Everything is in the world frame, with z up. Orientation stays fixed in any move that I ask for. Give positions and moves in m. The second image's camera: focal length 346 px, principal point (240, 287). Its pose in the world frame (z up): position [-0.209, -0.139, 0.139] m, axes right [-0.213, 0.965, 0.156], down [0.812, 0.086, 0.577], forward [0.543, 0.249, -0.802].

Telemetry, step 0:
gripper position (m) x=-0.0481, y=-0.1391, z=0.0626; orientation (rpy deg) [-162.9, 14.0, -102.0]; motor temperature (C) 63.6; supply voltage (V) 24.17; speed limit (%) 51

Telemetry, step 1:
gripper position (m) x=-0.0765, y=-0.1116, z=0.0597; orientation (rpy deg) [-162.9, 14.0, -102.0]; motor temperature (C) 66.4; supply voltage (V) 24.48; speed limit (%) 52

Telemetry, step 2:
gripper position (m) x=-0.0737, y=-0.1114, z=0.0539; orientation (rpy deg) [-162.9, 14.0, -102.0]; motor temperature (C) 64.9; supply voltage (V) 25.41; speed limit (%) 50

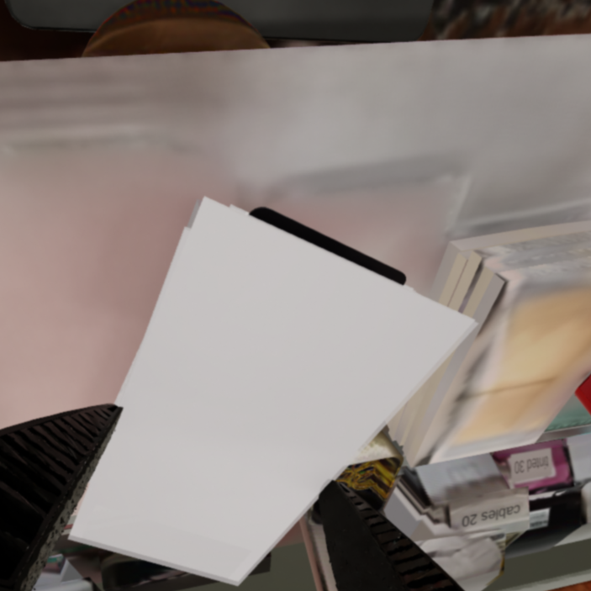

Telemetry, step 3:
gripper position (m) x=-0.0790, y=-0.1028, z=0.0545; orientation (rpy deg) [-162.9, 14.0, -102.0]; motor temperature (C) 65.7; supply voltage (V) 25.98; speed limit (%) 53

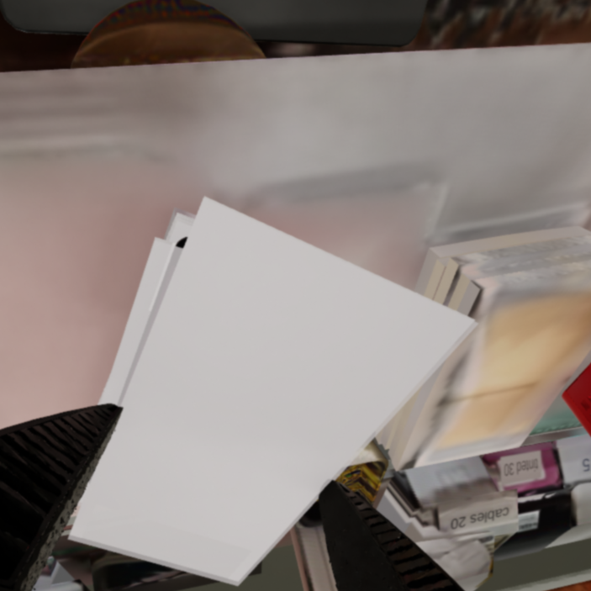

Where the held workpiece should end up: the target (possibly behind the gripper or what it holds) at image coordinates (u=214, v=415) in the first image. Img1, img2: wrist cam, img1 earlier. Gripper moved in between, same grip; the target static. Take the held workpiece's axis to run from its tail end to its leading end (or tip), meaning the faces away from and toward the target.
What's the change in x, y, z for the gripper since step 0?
x=-0.0309, y=0.0363, z=-0.0081
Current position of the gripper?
x=-0.0790, y=-0.1028, z=0.0545
